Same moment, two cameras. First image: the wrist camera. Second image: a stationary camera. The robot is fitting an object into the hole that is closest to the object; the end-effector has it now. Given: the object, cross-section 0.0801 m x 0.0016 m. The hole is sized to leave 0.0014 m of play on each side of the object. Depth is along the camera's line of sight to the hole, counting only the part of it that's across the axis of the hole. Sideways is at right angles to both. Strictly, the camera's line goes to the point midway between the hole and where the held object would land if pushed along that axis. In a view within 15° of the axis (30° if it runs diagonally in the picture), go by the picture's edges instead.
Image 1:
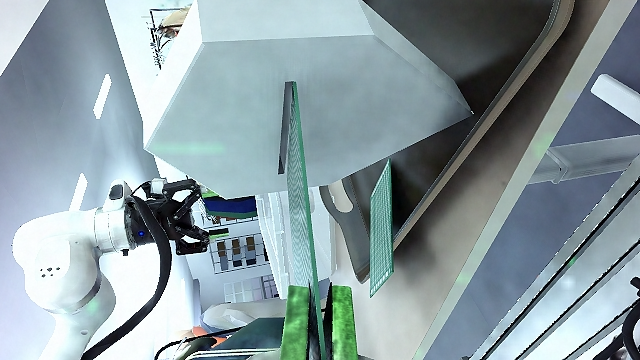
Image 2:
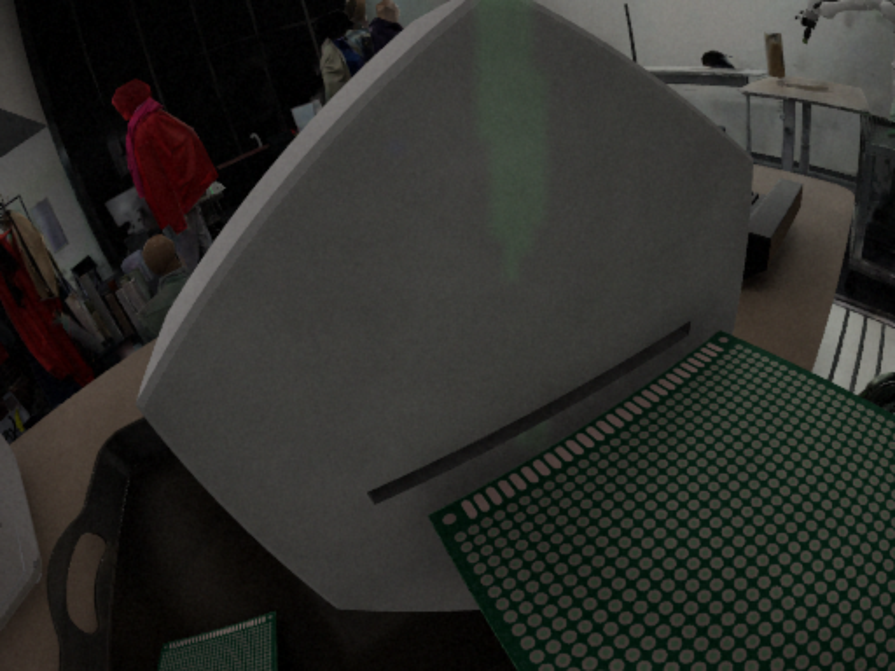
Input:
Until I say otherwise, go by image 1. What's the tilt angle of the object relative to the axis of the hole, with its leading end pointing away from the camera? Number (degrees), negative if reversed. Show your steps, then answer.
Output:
If it were straight, the object would be seen about 53° from end-on
It's seen about 50° from end-on
Its rear end leans 53 - 50 = 3° toward the camera, so its leading end points away from the camera
So: 3

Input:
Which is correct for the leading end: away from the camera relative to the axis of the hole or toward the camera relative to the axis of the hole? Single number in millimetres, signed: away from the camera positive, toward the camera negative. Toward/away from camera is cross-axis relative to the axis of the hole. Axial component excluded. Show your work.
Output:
Image 1: leading end at x=290, y=136, hole at x=284, y=135
Image 2: leading end at x=603, y=415, hole at x=557, y=406
Let g be the gap along the axis, d the offset away from image 1's camera, and s the offset to the right in image 1
s ≈ 3.1 mm
In image 1 it looks 1.4 mm out along the axis: 0.79 g + 0.61 d - 0.01 s = 1.4
In image 2 it looks -5.5 mm across the axis (down is positive): 0.97 d + 0.25 s = -5.5
Solving: g = 6.8 mm, d = -6.5 mm
So: -6.5

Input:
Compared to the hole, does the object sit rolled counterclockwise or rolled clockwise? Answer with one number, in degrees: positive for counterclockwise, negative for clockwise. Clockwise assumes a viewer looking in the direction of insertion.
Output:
1

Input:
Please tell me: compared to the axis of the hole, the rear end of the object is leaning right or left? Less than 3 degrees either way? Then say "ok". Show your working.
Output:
Leading end at x=290, y=136
50 mm back along its center line: x=297, y=215
If it were straight, that would be at x=311, y=215
The difference has a component of 13.0 px left
At about 2.05 px/mm, that's 13.0 / 2.05 = 6.3 mm
Its rear end leans asin(6.3 / 50) = 7° that way, so its leading end points right
So: left

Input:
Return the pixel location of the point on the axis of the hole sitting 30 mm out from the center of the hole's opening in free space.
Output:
x=295, y=178

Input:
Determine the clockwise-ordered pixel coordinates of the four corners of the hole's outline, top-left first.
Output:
x=285, y=81, x=293, y=81, x=284, y=173, x=277, y=174

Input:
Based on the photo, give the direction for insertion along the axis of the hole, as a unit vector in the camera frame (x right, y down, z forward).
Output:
[-0.24, -0.84, 0.49]

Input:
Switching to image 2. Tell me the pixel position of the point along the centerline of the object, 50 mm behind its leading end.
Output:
x=805, y=569

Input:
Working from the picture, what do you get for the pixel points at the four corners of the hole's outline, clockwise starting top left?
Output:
x=366, y=492, x=691, y=320, x=689, y=334, x=374, y=505

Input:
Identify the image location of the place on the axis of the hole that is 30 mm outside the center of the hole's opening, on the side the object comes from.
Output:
x=655, y=506

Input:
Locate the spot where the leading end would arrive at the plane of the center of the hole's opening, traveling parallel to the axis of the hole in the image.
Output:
x=584, y=397

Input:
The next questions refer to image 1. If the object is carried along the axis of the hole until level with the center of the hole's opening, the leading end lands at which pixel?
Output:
x=288, y=127

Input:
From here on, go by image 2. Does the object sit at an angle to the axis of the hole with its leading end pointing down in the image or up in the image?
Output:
down

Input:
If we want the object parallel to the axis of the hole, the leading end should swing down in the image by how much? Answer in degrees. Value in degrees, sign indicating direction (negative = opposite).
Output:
-5

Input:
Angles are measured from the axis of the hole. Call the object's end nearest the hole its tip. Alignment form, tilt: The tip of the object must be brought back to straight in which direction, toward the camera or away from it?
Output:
The tip must be brought back 6° toward the camera.
